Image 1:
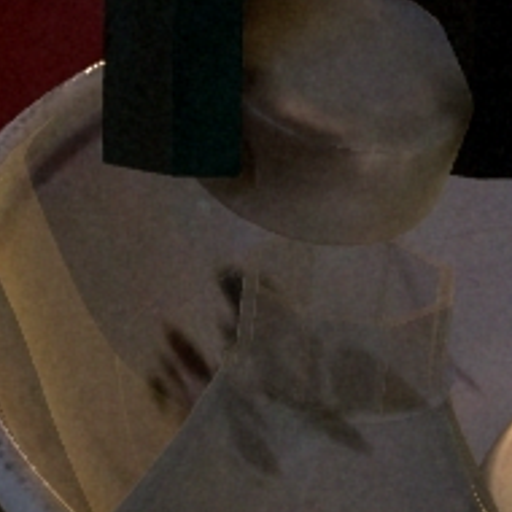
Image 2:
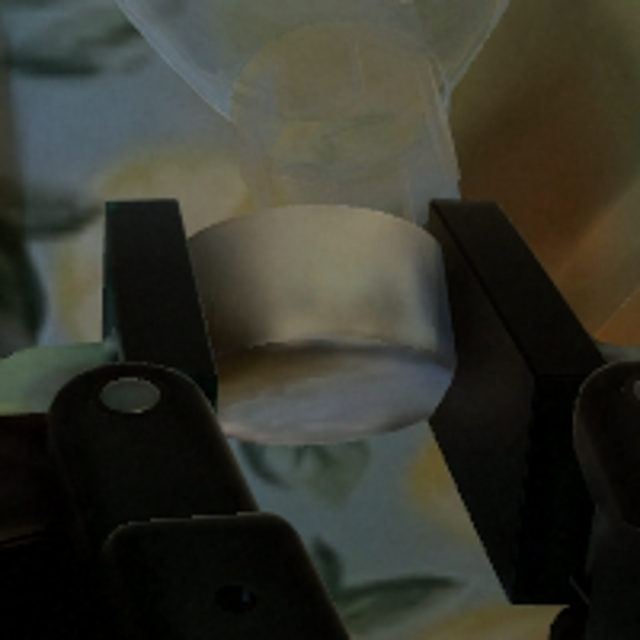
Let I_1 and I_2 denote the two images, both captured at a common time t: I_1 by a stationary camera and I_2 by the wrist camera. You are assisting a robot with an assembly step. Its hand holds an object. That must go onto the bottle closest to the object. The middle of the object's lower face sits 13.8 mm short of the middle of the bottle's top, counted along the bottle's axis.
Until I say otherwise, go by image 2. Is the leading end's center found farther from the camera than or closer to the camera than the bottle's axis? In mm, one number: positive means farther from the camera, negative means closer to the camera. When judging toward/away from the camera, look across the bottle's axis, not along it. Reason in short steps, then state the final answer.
Image 2: leading end at [301, 264], bottle at [349, 175]
Image 1: leading end at [306, 156], bottle at [349, 275]
Let g be the gap along the axis, d the offset away from image 2's camera, and s the offset to the right in image 2
s ≈ -5.9 mm
In image 2 it looks 8.2 mm out along the axis: 0.69 g + 0.73 d + 0.02 s = 8.2
In image 1 it looks 11.5 mm out along the axis: 0.9 g - 0.35 d + 0.25 s = 11.5
Solving: g = 13.8 mm, d = -1.6 mm
Answer: -1.6
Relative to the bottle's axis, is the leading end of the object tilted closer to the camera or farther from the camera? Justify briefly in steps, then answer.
If it were straight, the object would be seen about 46° from end-on
It's seen about 65° from end-on
Its back end leans 65 - 46 = 19° farther from the camera, so its leading end points closer to the camera
Answer: closer
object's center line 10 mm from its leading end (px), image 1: [331, 83]
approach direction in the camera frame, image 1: [-0.13, 0.90, 0.41]
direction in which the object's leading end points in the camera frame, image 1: [-0.30, 0.72, 0.63]
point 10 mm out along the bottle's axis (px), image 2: [358, 242]
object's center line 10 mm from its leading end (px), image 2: [309, 359]
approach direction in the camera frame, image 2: [0.04, -0.63, 0.77]
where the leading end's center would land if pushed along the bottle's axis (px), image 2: [291, 170]
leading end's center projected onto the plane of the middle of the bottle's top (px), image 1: [292, 278]
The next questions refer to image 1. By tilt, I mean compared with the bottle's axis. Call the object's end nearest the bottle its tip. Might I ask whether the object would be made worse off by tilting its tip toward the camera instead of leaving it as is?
No
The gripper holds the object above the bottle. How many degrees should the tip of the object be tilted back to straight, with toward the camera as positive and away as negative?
+16°
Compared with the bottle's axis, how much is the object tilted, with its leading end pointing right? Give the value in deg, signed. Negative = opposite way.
-10
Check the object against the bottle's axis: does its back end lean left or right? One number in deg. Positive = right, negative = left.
10
